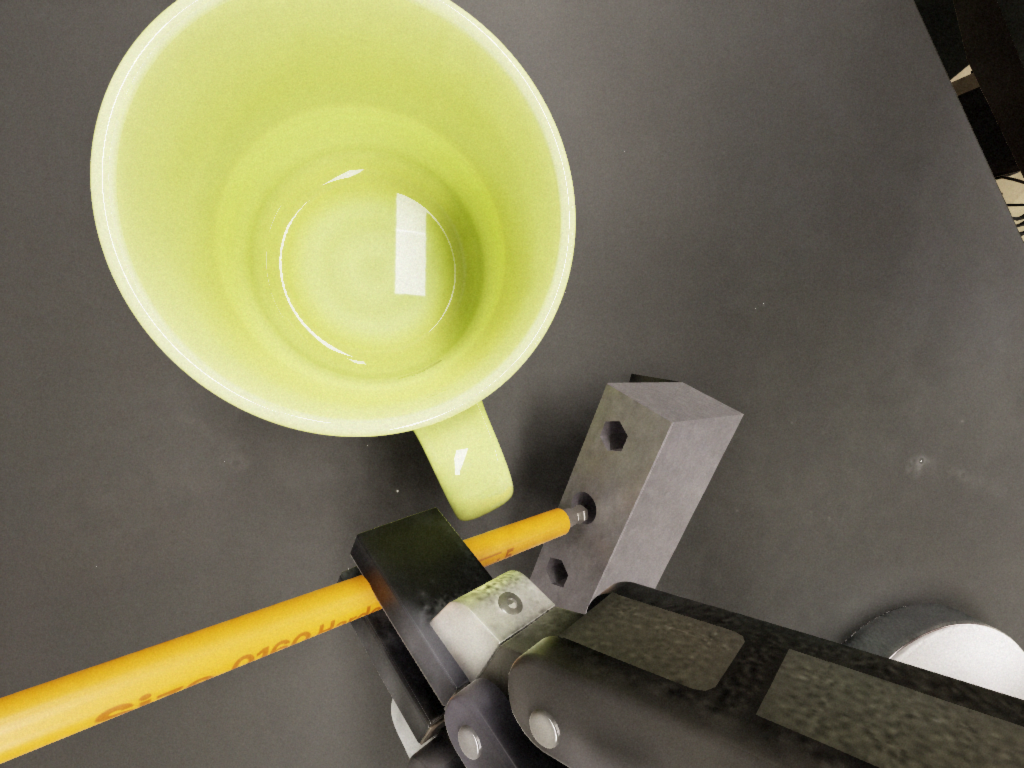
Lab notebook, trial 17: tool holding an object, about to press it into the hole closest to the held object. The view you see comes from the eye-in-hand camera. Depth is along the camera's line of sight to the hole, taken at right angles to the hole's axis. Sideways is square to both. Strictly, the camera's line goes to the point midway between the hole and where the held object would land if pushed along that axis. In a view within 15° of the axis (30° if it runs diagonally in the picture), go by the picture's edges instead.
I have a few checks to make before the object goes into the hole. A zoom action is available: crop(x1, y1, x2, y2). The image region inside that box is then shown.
crop(510, 460, 610, 560)
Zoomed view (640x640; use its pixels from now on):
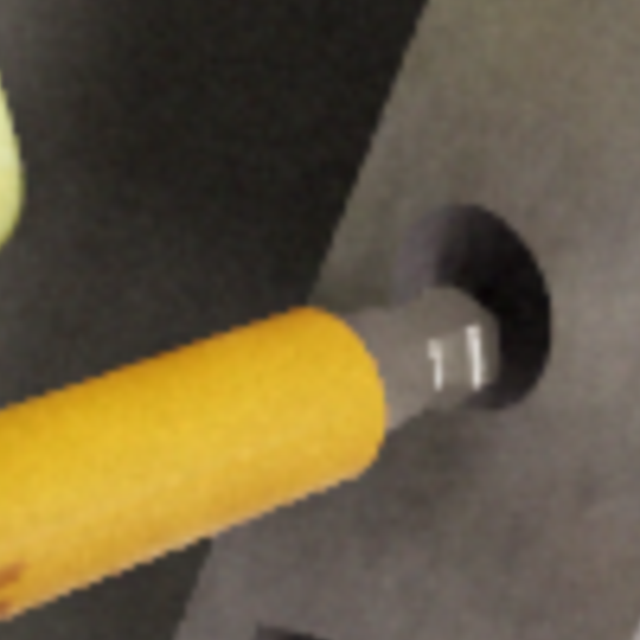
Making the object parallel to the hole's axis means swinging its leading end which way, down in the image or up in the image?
down
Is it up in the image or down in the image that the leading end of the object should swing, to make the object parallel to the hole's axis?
down
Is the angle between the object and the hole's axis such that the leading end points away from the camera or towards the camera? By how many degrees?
away, 1 deg
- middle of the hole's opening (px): (470,306)
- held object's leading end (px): (469,336)
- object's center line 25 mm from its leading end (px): (113,471)
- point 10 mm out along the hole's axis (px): (332,344)
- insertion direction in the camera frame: [0.74, -0.01, 0.67]
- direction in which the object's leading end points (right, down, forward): [0.72, -0.05, 0.70]
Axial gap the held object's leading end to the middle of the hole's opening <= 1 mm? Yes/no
yes
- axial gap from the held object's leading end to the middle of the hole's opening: 0.5 mm
